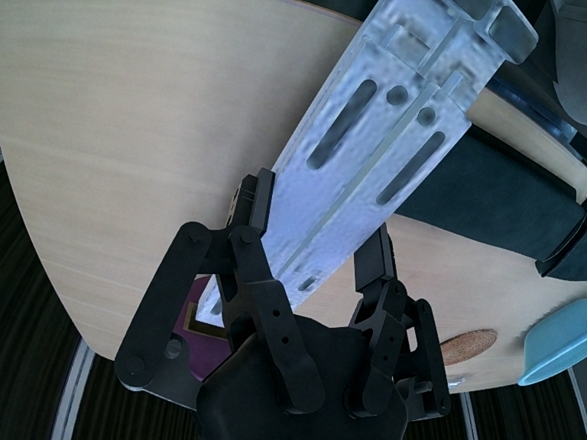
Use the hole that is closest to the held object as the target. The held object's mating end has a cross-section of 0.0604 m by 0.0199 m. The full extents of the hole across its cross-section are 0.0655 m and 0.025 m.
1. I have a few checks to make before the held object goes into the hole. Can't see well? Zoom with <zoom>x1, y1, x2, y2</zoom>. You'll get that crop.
<zoom>60, 40, 400, 380</zoom>
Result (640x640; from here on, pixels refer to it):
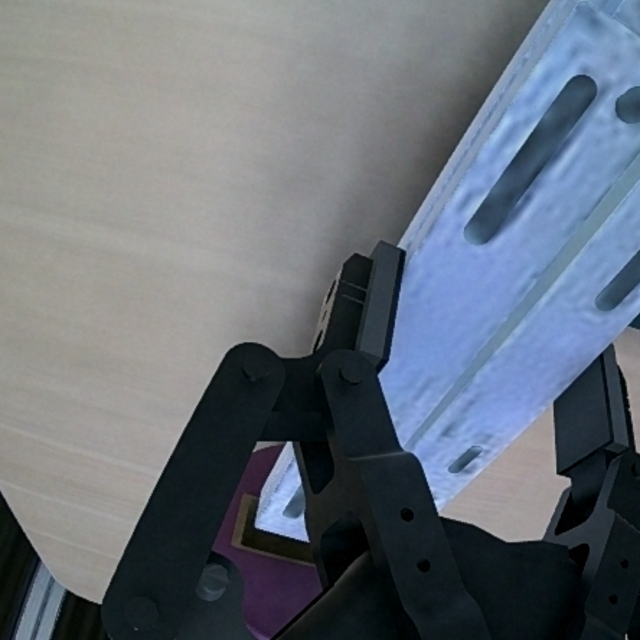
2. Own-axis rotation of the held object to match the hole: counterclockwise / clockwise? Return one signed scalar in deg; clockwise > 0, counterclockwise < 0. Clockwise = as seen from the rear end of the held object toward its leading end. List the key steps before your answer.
Across its leading end, its midline runs from [257, 508] to [383, 543]
Matched to the hole, that would run from [257, 507] to [383, 543]
So it's rolled about 1° counterclockwise
Final answer: 1
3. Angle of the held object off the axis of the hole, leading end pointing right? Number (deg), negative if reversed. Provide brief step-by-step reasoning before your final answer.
Leading end at [322, 527]
50 mm back along its center line: [363, 474]
If it were straight, that would be at [353, 470]
The difference has a component of 11.5 px right
At about 2.65 px/mm, that's 11.5 / 2.65 = 4.3 mm
Its rear end leans asin(4.3 / 50) = 5° that way, so its leading end points left
Final answer: -5
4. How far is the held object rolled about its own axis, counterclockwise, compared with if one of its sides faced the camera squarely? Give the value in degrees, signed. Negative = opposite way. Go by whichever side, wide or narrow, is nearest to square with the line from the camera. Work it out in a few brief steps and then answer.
Across its leading end, its midline runs from [257, 508] to [383, 543]
Square to the camera, that would run from [269, 484] to [375, 567]
So it's rolled about 27° counterclockwise
Final answer: 27
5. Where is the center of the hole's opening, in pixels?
[315, 539]
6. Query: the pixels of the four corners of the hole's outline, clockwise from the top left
[250, 498], [384, 531], [381, 578], [240, 545]
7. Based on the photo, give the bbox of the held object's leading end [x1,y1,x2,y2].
[253, 489, 385, 562]
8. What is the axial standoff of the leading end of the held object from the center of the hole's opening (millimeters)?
9.9
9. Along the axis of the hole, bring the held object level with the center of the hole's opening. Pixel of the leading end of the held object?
[317, 536]
